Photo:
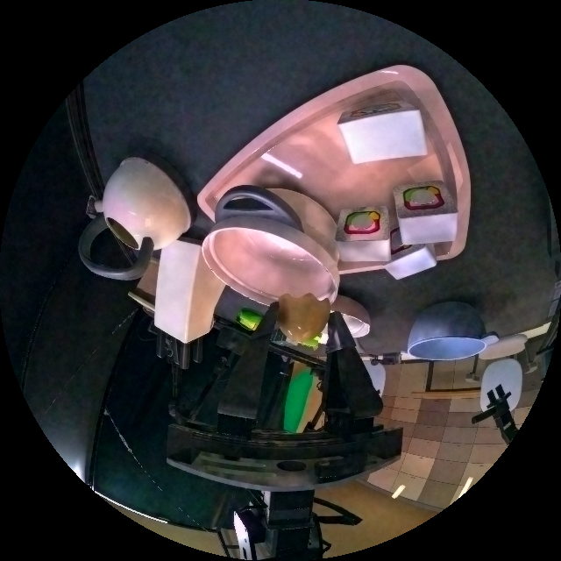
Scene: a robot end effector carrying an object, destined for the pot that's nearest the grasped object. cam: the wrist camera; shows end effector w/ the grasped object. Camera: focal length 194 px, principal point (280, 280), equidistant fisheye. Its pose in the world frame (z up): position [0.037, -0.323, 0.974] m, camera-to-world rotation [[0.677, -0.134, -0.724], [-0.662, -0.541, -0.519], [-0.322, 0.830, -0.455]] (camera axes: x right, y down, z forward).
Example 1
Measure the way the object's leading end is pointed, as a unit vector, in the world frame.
[-0.05, 0.13, -0.99]
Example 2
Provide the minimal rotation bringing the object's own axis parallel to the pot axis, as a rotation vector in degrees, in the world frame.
[-7, -3, 0]
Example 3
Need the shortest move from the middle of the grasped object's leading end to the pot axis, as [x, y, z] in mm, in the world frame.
[-25.5, 22.1, 0.0]
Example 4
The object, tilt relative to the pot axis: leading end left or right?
Left
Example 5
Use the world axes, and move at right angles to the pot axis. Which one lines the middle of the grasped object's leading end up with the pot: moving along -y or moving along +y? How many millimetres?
+y, 22 mm
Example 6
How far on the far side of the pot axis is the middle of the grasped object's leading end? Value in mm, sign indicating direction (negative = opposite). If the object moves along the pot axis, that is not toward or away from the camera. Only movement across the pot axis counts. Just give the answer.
-7
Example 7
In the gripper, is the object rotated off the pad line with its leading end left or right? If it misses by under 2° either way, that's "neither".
Right
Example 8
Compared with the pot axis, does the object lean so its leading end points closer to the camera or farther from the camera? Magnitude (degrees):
Closer, 2.3°
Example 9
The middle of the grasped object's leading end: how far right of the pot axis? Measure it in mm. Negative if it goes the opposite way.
33
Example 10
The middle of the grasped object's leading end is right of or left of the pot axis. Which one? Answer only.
Right
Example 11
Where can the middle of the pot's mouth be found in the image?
(265, 279)
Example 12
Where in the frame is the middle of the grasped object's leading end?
(303, 298)
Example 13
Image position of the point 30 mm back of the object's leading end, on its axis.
(296, 336)
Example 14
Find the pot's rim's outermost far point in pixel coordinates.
(262, 303)
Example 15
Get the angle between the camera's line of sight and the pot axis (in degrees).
64.5°
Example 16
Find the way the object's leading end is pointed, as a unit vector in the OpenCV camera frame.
[0.20, -0.88, 0.42]
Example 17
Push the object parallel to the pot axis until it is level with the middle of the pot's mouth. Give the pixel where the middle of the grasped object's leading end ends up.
(305, 290)
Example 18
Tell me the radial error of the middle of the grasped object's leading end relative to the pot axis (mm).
34 mm
